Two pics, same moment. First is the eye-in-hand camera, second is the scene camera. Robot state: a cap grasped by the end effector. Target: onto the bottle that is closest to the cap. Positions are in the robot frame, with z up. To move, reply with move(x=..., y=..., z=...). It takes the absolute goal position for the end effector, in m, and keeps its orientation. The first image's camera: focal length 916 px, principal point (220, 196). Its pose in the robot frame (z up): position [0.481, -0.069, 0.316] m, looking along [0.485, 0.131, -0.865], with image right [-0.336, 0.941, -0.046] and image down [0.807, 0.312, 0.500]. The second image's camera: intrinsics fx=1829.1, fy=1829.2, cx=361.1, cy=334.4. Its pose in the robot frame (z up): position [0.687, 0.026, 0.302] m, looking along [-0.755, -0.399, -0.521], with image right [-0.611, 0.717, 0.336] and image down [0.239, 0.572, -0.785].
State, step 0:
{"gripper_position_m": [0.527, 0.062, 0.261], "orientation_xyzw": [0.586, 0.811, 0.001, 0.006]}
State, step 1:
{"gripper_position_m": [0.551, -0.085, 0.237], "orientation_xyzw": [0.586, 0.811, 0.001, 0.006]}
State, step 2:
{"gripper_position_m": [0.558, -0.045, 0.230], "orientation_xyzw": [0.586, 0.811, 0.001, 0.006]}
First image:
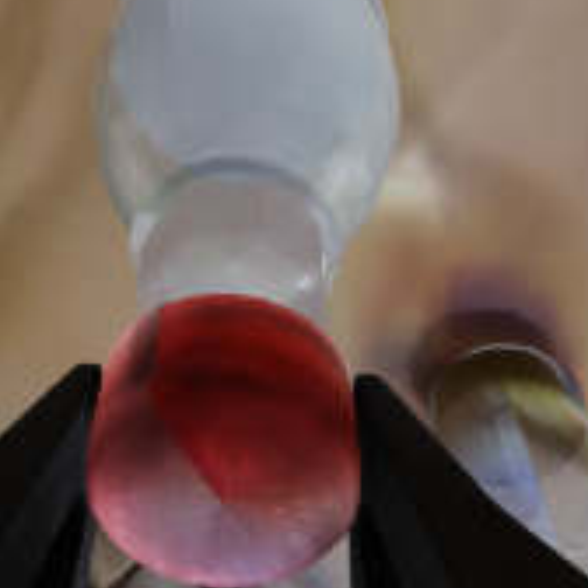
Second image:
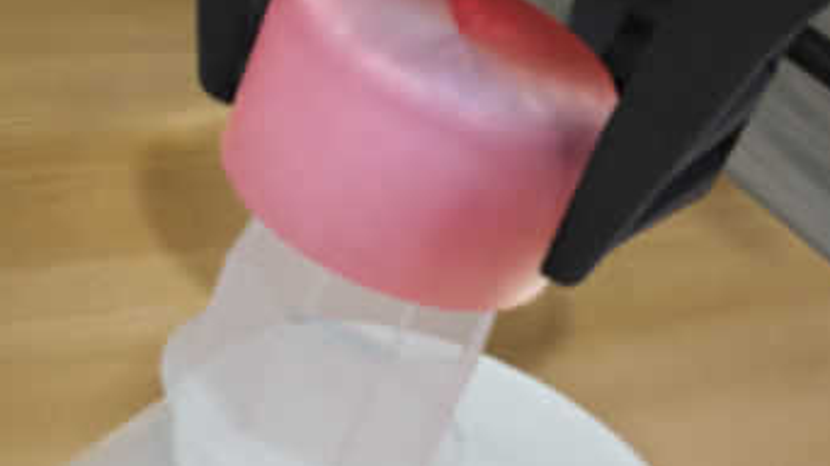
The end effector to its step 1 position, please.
move(x=0.551, y=-0.085, z=0.237)
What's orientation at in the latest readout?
[0.586, 0.811, 0.001, 0.006]
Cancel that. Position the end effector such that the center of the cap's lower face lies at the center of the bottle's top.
move(x=0.554, y=-0.046, z=0.218)
